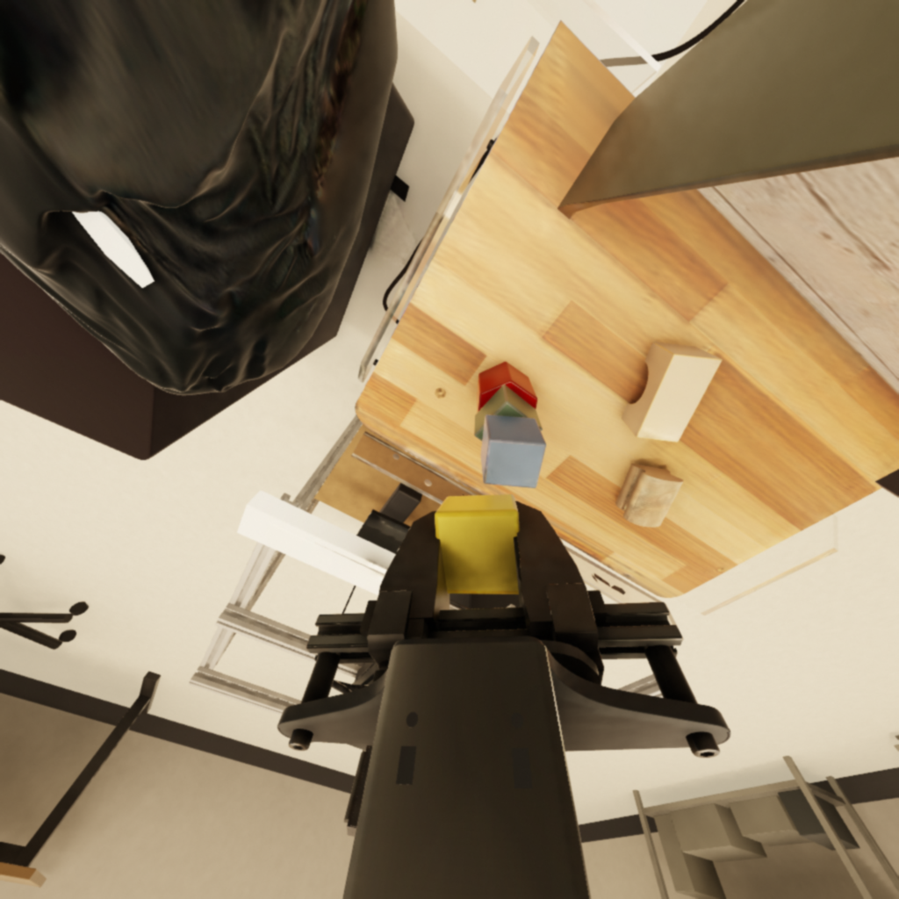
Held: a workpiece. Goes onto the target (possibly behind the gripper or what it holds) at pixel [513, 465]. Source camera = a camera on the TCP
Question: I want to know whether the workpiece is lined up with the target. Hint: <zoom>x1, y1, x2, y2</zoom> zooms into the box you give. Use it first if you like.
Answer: <zoom>320, 380, 610, 670</zoom>
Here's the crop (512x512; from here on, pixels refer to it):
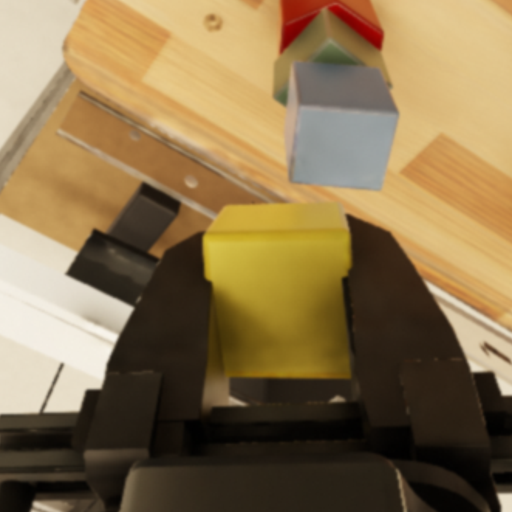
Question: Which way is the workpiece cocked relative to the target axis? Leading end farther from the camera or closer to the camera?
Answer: Farther
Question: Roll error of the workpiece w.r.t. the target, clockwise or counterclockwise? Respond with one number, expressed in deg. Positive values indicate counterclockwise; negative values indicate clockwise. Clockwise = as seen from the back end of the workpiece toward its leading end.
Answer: +10
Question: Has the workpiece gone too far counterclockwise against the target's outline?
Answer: Yes
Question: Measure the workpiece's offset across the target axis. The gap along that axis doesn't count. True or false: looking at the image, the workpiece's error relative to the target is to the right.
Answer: False
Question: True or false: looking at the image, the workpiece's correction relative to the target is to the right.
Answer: True
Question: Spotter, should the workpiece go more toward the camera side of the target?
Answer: Yes
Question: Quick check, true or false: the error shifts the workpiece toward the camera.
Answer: False
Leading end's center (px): [285, 262]
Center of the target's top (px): [341, 150]
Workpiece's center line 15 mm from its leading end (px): [281, 282]
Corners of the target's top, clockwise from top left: [297, 104], [401, 112], [382, 193], [287, 184]
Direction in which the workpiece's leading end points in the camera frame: [0.16, -0.06, 0.99]
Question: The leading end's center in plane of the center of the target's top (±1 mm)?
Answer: No
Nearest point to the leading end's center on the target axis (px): [355, 252]
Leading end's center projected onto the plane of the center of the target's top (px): [286, 160]
